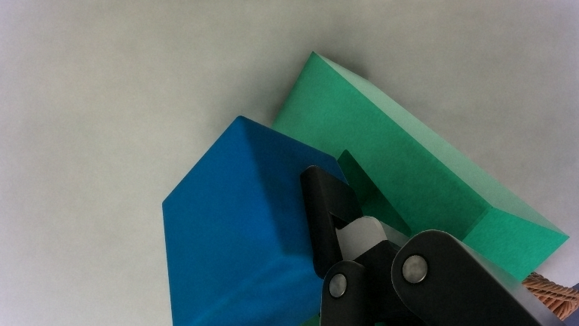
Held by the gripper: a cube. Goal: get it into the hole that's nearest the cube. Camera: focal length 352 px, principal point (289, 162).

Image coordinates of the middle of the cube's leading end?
(314, 241)
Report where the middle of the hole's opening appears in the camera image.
(336, 234)
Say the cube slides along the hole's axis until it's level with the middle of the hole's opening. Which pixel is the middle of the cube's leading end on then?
(330, 244)
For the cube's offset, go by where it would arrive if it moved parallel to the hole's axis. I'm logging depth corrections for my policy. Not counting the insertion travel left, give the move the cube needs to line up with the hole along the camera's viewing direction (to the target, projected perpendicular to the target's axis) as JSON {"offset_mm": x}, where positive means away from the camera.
{"offset_mm": -2.6}
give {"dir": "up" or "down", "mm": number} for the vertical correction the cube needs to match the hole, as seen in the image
{"dir": "up", "mm": 4.6}
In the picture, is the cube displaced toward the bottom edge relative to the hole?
Yes
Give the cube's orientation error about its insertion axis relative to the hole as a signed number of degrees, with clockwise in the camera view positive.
13°
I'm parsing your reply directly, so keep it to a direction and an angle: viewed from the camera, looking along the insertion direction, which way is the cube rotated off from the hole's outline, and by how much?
clockwise 13°
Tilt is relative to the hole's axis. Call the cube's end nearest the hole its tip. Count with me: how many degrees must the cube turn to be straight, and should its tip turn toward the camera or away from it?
13 degrees, toward the camera.
